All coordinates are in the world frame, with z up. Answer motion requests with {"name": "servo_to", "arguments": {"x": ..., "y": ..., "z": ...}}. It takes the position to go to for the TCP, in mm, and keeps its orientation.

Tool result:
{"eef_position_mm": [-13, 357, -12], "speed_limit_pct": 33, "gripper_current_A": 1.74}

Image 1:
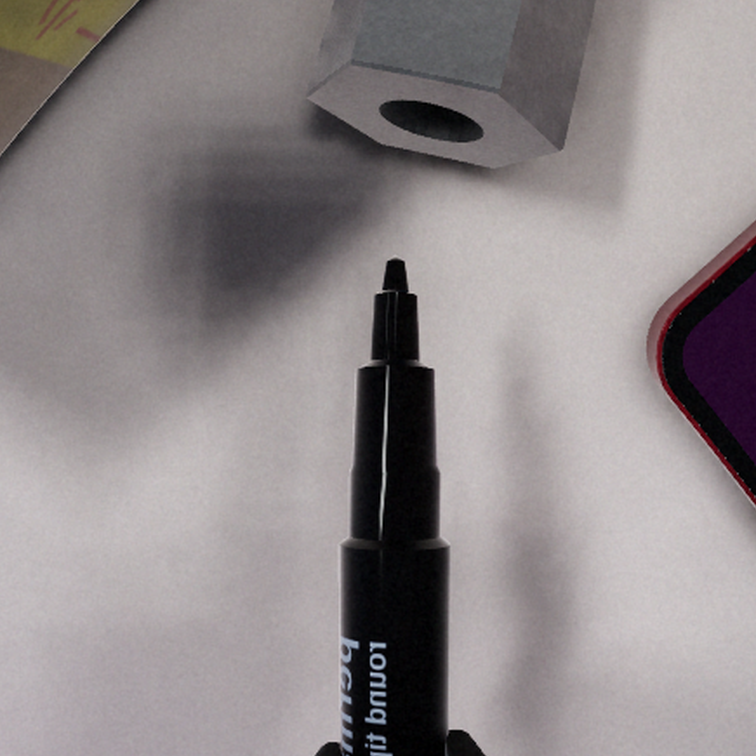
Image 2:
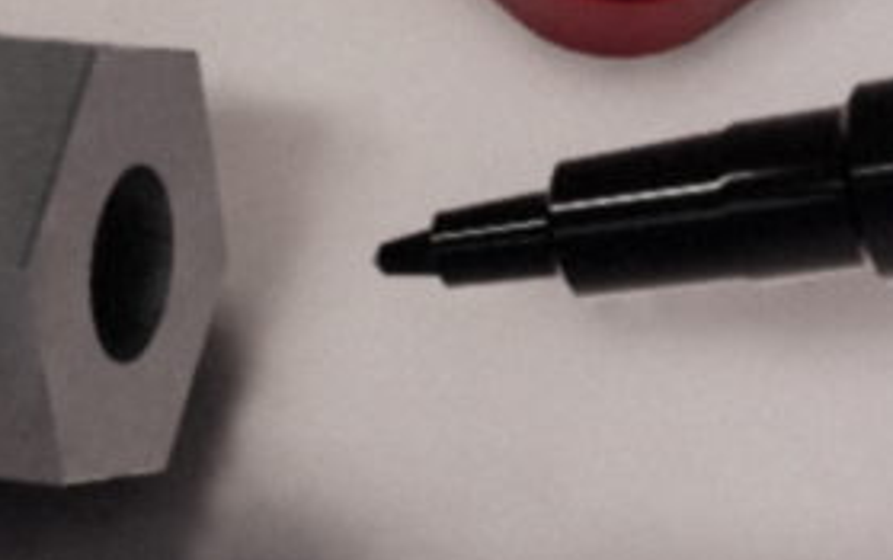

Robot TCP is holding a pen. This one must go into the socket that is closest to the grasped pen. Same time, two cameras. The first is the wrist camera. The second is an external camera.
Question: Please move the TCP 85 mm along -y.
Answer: {"name": "servo_to", "arguments": {"x": -13, "y": 272, "z": -12}}
